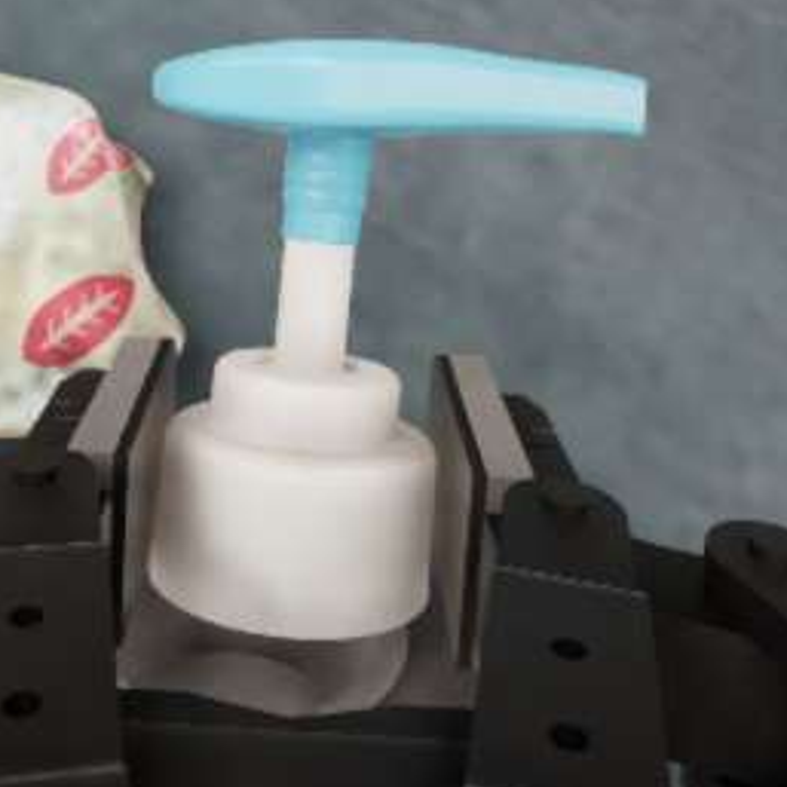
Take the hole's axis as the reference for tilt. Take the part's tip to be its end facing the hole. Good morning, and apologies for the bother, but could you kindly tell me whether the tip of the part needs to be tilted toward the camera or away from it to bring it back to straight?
Away
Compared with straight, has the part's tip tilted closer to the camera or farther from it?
Closer to the camera.
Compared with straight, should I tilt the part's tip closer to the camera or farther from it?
Farther from the camera.
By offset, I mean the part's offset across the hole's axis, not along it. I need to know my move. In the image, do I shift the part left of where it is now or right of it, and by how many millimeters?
Left of it, 6.0 mm
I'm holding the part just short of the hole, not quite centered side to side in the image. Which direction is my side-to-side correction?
Leftward.
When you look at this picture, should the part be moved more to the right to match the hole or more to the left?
left
